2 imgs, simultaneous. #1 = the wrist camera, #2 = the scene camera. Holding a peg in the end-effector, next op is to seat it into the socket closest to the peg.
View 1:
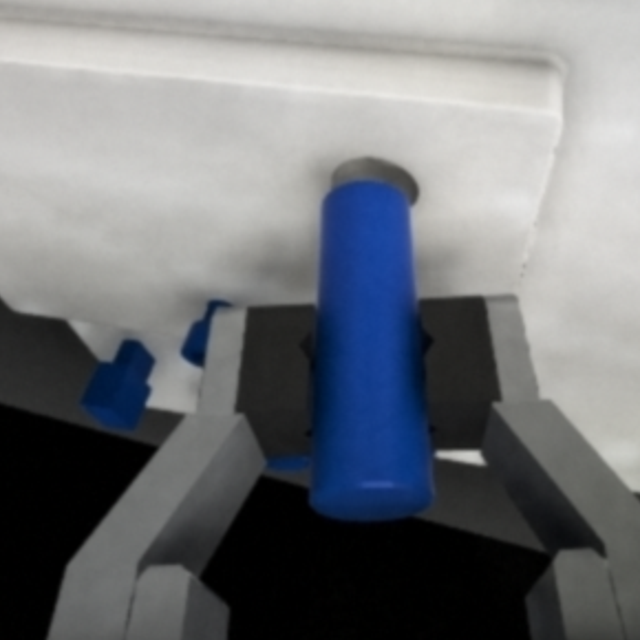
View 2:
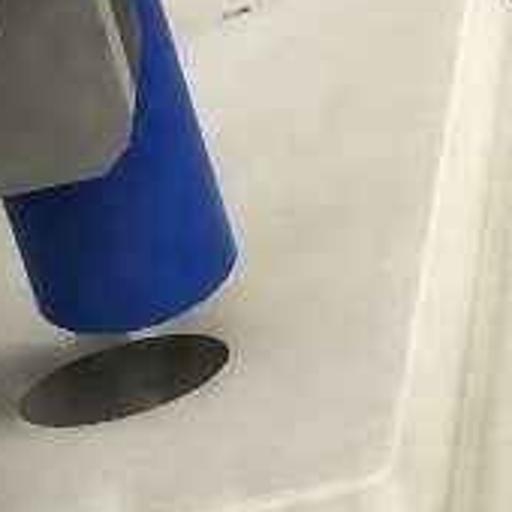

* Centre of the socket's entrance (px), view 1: (374, 188)
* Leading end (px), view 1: (365, 208)
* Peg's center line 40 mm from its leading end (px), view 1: (370, 433)
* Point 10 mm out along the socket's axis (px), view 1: (364, 230)
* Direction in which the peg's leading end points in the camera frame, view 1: [-0.03, -0.74, 0.67]
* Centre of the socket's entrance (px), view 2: (122, 378)
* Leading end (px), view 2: (138, 279)
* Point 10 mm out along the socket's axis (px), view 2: (88, 260)
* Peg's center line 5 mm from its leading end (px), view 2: (121, 225)
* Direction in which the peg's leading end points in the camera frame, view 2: [0.23, 0.85, 0.48]
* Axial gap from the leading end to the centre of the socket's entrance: 7.6 mm
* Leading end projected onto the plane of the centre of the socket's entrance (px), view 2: (164, 368)
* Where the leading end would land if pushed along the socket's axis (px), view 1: (372, 176)
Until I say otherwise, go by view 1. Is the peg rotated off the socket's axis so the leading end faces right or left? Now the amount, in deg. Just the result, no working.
Left, 11 degrees
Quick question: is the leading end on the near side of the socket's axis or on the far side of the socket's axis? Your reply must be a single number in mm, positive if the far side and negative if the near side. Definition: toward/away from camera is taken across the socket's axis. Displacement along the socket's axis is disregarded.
-3.2
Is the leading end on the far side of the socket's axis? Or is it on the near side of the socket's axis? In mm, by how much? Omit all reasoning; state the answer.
Near side, 3.2 mm
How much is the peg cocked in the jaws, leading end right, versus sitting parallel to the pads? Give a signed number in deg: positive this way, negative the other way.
0
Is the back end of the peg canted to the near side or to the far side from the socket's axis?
Near side
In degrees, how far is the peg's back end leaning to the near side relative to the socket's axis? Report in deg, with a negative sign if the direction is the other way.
3
